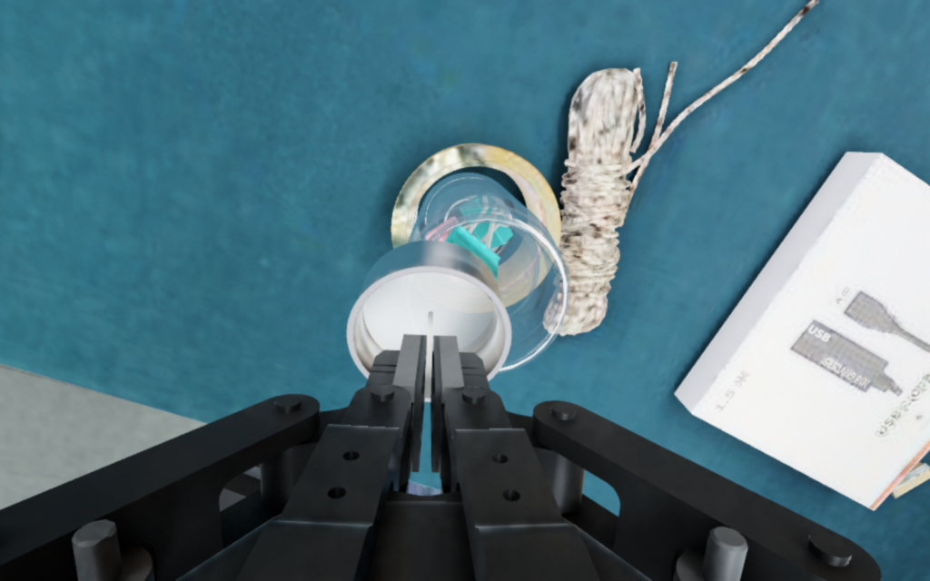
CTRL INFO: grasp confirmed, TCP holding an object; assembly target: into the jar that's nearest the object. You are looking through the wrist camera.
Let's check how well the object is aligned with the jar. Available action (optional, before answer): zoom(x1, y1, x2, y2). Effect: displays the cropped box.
zoom(220, 120, 660, 560)
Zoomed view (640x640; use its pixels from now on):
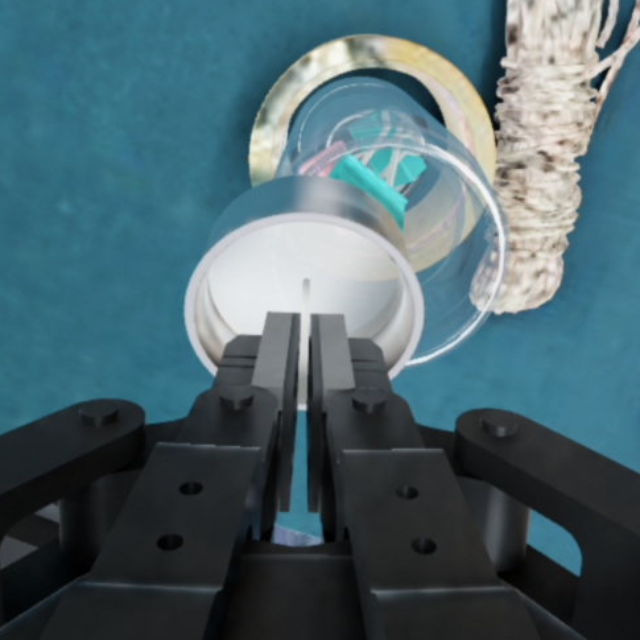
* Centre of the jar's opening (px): (386, 258)
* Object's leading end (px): (306, 266)
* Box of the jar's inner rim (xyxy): [276, 148, 495, 360]
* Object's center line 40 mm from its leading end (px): (302, 375)
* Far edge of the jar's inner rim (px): (392, 360)
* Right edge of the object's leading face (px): (407, 259)
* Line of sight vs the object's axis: 32°
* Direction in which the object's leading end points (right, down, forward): [-0.04, -0.50, 0.86]
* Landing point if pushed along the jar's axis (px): (308, 256)
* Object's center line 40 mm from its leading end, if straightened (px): (300, 329)
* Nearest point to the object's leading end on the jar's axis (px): (389, 268)

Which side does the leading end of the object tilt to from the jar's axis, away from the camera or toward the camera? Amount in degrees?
Toward, 14°

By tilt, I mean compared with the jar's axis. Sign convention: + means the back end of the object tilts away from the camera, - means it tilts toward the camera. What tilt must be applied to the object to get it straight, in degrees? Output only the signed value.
-14

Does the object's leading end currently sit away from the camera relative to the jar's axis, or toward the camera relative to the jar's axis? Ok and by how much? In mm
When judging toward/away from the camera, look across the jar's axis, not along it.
Toward, 2.0 mm
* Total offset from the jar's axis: 19.5 mm
